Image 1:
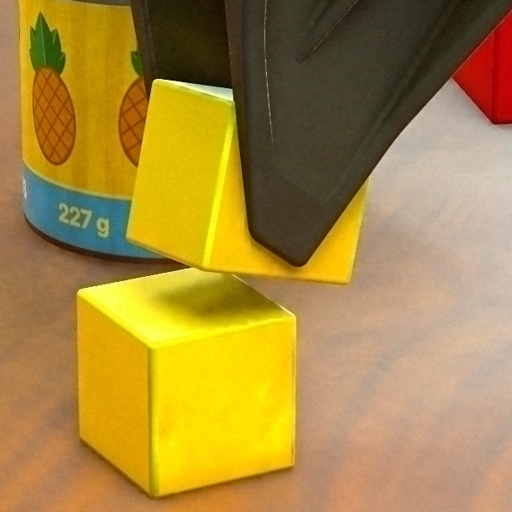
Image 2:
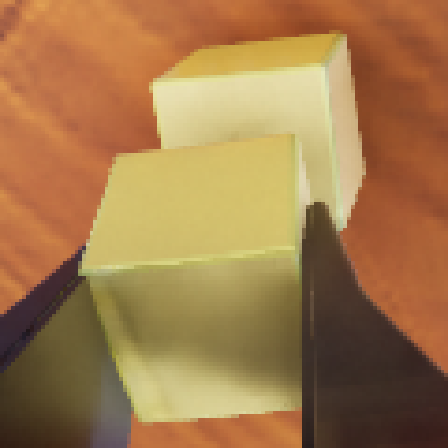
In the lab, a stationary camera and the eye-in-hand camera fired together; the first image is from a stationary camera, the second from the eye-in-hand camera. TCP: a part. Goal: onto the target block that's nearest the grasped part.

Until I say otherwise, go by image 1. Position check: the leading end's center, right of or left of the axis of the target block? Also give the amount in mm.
Right, 9 mm

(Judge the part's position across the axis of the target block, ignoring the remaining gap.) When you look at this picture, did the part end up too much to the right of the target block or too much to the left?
right

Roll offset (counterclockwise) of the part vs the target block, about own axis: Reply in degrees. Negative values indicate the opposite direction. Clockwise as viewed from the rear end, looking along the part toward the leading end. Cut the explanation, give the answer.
1

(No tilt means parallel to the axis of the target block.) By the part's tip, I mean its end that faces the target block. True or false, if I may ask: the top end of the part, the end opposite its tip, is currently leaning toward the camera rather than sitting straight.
False

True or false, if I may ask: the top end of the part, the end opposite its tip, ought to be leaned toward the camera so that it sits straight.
True

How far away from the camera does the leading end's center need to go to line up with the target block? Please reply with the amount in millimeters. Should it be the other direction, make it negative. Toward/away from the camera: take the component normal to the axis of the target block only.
-1

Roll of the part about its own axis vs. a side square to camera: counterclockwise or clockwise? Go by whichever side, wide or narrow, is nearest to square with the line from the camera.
Counterclockwise
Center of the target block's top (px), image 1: [185, 301]
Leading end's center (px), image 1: [236, 263]
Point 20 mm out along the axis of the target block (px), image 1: [184, 194]
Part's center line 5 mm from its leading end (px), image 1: [241, 235]
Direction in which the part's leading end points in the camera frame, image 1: [-0.17, 0.98, 0.11]
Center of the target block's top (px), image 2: [247, 158]
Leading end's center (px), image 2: [224, 220]
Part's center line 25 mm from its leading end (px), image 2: [212, 325]
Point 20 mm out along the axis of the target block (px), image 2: [217, 200]
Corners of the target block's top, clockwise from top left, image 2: [147, 81], [324, 62], [347, 232], [175, 243]
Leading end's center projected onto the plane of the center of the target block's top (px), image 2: [234, 205]
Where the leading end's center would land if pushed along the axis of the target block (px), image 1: [236, 299]

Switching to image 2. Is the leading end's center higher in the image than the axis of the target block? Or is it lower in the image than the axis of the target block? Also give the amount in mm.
Lower, 9 mm

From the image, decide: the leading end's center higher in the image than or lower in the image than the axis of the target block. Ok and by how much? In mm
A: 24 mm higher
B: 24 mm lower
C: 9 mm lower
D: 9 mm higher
C
